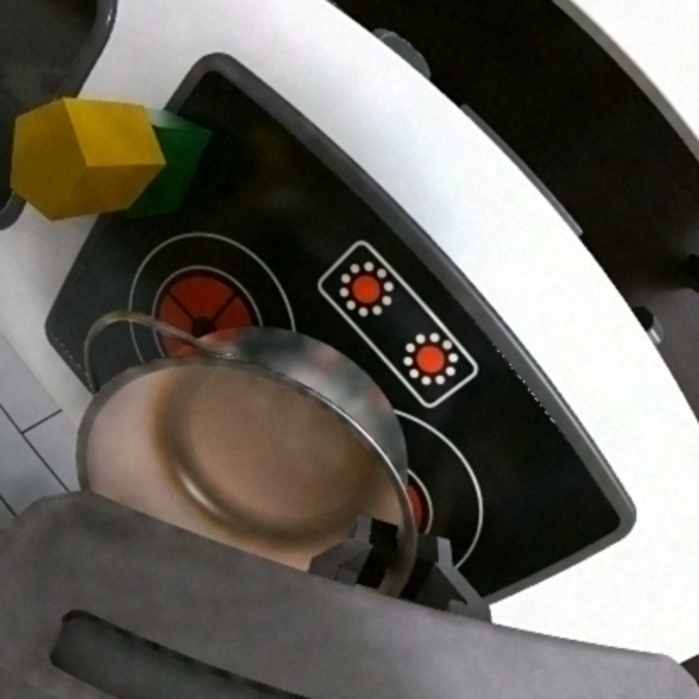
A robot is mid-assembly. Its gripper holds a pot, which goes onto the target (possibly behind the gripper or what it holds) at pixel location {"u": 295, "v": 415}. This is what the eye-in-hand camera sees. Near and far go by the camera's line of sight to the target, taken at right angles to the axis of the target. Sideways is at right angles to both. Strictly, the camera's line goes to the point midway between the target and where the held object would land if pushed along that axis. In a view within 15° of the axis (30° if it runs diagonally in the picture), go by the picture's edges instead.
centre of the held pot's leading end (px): (276, 443)
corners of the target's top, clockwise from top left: (210, 64), (625, 525), (348, 649), (50, 331)
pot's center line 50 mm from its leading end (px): (231, 523)
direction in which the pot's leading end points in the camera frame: [0.31, -0.45, 0.84]
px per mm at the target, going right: 2.2
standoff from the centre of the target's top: 24.1 mm
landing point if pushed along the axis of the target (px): (298, 418)
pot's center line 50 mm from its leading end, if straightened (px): (213, 513)
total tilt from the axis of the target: 8°
